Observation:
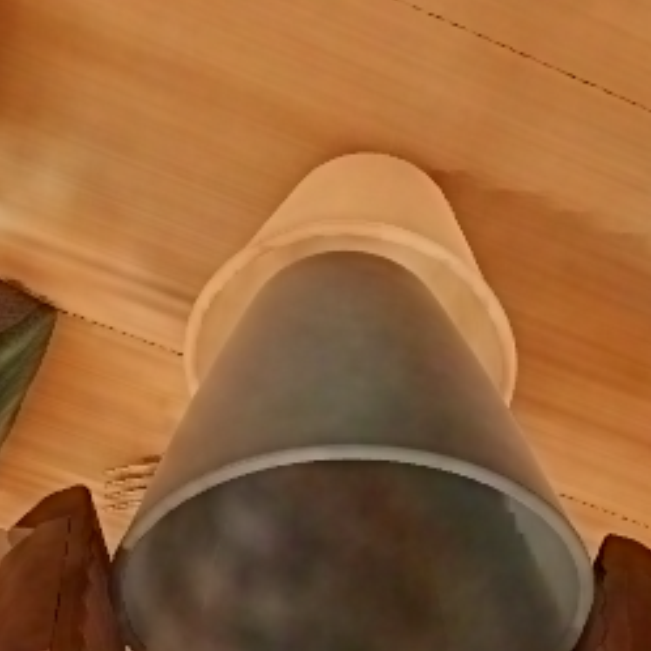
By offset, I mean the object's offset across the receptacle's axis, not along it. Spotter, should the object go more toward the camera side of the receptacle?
No
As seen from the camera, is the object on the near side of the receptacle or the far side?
near
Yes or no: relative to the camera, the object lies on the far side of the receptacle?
No
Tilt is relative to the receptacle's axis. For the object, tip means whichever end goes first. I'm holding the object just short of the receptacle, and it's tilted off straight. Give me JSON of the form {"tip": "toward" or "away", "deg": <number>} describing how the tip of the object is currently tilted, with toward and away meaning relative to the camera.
{"tip": "toward", "deg": 4}
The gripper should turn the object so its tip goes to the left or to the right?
So the tip goes to the right.
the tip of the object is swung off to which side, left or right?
left
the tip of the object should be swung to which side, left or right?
right
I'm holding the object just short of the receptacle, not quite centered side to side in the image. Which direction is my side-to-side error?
Leftward.
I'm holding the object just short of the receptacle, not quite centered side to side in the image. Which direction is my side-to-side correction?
Rightward.
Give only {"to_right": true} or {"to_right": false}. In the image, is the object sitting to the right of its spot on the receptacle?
{"to_right": false}
